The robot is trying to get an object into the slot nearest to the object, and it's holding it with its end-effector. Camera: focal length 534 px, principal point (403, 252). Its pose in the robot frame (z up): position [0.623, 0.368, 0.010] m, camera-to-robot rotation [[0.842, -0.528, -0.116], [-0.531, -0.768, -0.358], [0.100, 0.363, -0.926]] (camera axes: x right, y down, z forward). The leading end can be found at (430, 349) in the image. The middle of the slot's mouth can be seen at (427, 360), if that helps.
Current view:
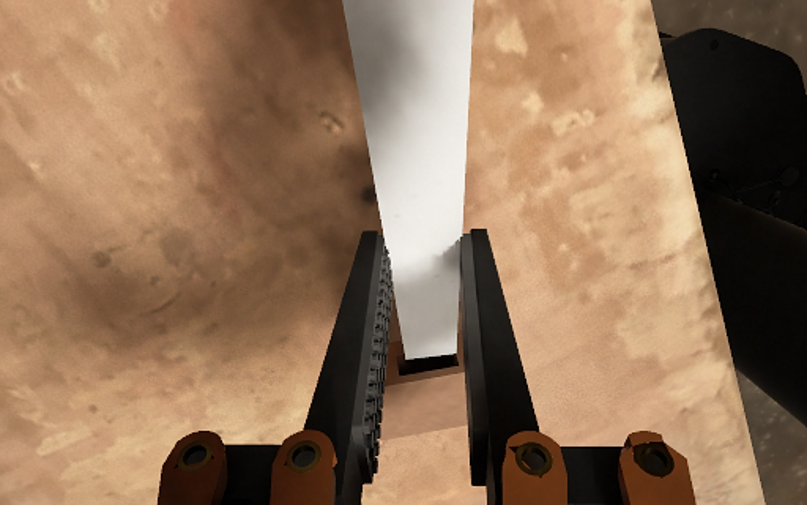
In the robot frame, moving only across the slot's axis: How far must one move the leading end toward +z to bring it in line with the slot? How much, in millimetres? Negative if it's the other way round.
2.4
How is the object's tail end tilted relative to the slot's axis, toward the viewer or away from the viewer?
Toward
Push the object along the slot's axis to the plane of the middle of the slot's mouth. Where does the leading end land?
(430, 355)
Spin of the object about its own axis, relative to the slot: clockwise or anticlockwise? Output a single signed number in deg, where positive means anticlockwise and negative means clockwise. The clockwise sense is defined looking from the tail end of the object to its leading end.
-4
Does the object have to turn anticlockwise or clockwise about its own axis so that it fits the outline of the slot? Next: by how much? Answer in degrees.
Anticlockwise, 4°
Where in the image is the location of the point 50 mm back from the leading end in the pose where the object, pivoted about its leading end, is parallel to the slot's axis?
(422, 267)
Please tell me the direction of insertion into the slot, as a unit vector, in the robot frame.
[-0.38, -0.84, -0.39]
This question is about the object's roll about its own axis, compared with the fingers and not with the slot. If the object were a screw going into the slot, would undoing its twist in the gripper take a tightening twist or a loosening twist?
It would take a tightening twist of 7 degrees.
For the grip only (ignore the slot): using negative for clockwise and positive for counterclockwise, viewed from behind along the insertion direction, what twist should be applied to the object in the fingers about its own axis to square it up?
-7°
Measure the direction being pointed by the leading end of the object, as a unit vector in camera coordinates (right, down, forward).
[0.07, 0.52, 0.85]
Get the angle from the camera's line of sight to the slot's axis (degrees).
34°
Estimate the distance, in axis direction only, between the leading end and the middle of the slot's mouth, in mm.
3.9 mm
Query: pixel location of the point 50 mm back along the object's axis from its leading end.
(426, 295)
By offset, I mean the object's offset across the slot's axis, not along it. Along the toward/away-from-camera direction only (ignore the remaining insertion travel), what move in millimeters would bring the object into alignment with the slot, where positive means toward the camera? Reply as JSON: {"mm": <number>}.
{"mm": 2.7}
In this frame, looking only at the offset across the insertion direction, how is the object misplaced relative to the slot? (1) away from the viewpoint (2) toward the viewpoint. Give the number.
1
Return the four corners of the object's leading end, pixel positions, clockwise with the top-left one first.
(404, 346), (454, 340), (456, 353), (405, 359)
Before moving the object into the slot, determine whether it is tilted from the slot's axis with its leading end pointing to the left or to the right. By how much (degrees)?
0°
